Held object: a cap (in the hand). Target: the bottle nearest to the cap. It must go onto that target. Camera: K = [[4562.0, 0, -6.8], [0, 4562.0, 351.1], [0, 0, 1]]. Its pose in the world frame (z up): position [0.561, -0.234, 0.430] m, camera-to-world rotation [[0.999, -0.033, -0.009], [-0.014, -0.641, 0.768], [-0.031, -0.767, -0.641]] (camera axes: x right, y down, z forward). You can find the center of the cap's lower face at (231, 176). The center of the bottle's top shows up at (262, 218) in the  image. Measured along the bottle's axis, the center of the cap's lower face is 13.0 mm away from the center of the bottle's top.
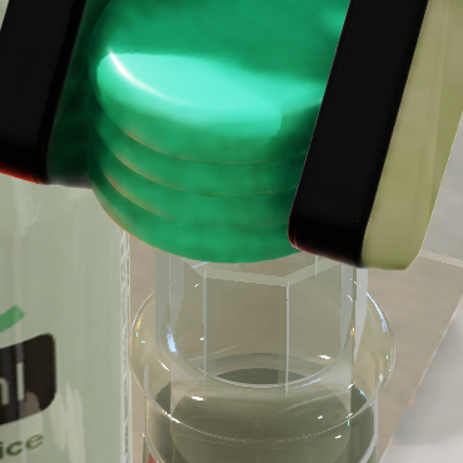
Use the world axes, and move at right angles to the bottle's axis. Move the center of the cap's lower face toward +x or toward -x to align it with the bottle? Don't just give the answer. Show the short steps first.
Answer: Move to the right ≈ 2.9 mm, along [1.00, -0.06, 0.00]
Move away from the viewer ≈ 10.3 mm, along [0.06, 1.00, 0.00]
x: 2.9 × 1.0 + 10.3 × 0.06 = 3.5 mm
Answer: +x
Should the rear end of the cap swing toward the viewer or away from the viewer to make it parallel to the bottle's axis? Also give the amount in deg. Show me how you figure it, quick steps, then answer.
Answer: If it were straight, the cap would be seen about 52° from end-on
It's seen about 50° from end-on
Its rear end leans 52 - 50 = 2° toward the viewer, so its leading end points away from the viewer
Answer: Away, 2°
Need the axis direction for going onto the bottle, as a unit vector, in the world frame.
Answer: [0.00, 0.00, -1.00]
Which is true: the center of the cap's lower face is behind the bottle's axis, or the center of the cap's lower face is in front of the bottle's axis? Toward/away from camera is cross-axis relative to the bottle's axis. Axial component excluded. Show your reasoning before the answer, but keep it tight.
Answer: Leading end at (231, 176), bottle at (262, 218)
Gap along the axis ≈ 13.0 mm
Pushed straight on, it lands at (230, 287)
Its miss has a component of 68.7 px toward the viewer
Scale that way ≈ 6.7 px/mm
Offset = 68.7 / 6.7 = 10.3 mm
Answer: In front
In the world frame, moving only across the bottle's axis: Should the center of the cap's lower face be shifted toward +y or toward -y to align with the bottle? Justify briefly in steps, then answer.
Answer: Move to the right ≈ 2.9 mm, along [1.00, -0.06, 0.00]
Move away from the viewer ≈ 10.3 mm, along [0.06, 1.00, 0.00]
y: 2.9 × -0.06 + 10.3 × 1.0 = 10.1 mm
Answer: +y
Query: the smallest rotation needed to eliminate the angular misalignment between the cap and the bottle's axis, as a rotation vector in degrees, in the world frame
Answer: [-2, 0, 0]
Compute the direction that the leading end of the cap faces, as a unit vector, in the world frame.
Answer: [-0.01, 0.04, -1.00]
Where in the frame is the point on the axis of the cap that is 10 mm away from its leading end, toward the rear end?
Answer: (232, 90)
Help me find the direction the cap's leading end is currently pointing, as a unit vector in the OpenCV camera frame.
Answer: [0.02, 0.74, 0.67]
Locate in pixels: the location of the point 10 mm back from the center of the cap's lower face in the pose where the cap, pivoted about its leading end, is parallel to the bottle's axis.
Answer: (231, 87)
